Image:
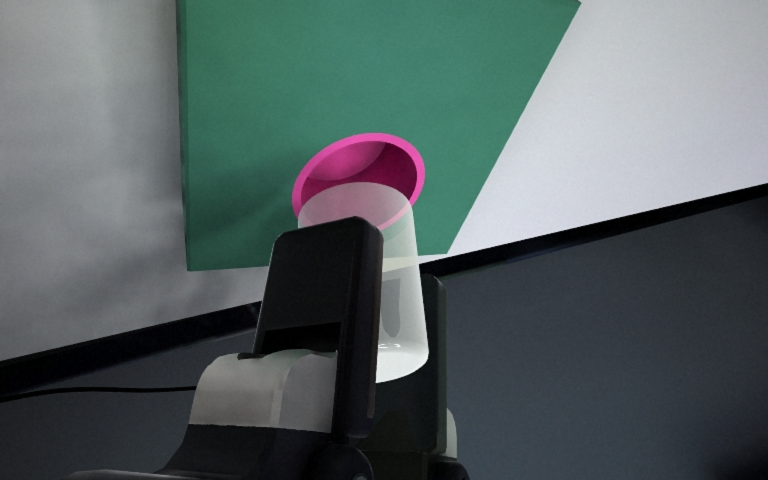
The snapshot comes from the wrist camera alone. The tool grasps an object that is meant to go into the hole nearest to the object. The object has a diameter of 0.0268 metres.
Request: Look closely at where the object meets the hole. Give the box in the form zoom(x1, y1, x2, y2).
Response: zoom(240, 90, 470, 320)
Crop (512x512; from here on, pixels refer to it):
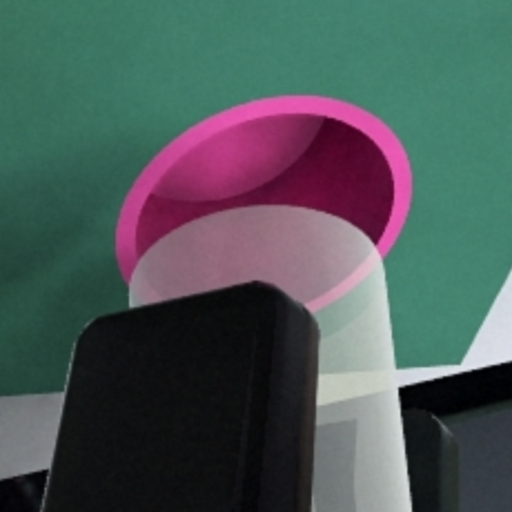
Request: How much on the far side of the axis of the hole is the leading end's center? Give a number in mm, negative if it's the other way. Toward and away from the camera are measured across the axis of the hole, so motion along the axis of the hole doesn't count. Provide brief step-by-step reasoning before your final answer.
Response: Leading end at (257, 287), hole at (268, 225)
Gap along the axis ≈ 5.3 mm
Pushed straight in, it lands at (244, 253)
Its miss has a component of 16.5 px further from the camera
Scale that way ≈ 6.53 px/mm
Offset = 16.5 / 6.53 = 2.5 mm
Final answer: 2.5
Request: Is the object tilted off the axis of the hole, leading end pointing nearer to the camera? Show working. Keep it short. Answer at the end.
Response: If it were straight, the object would be seen about 48° from end-on
It's seen about 54° from end-on
Its rear end leans 54 - 48 = 6° further from the camera, so its leading end points nearer to the camera
Final answer: yes
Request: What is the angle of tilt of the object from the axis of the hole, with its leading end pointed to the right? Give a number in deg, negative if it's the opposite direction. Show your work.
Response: Leading end at (257, 287)
10 mm back along its center line: (267, 368)
If it were straight, that would be at (285, 357)
The difference has a component of 21.1 px to the left
At about 10.04 px/mm, that's 21.1 / 10.04 = 2.1 mm
Its rear end leans asin(2.1 / 10) = 12° that way, so its leading end points to the right
Final answer: 12
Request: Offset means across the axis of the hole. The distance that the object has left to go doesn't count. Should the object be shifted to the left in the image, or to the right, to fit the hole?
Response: It should be shifted to the right.
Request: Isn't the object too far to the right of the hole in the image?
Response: No
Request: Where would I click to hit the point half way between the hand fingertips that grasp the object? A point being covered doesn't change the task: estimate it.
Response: (280, 380)
